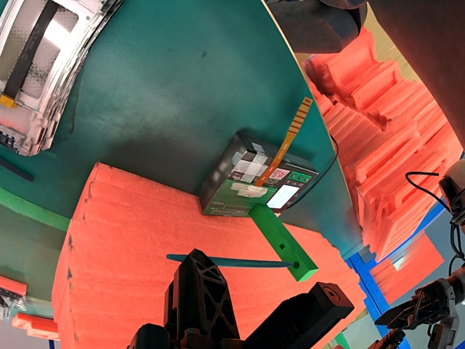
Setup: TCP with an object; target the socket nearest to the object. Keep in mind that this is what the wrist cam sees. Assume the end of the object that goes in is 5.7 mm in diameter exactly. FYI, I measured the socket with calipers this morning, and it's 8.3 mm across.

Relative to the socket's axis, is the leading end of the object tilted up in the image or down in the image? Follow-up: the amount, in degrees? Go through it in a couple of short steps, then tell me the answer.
Leading end at (293, 264)
50 mm back along its center line: (261, 264)
If it were straight, that would be at (261, 267)
The difference has a component of 3.4 px up in the image
At about 1.17 px/mm, that's 3.4 / 1.17 = 2.9 mm
Its tail end leans asin(2.9 / 50) = 3° that way, so its leading end points down in the image
Answer: down, 3 deg
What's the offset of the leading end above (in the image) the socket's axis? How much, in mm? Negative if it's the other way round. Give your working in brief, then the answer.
Leading end at (293, 264), socket at (296, 265)
Gap along the axis ≈ 5.0 mm
Pushed straight in, it lands at (295, 264)
Its miss has a component of 0.8 px up in the image
Scale that way ≈ 0.96 px/mm
Offset = 0.8 / 0.96 = 0.8 mm
Answer: 0.8
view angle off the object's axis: 33 deg
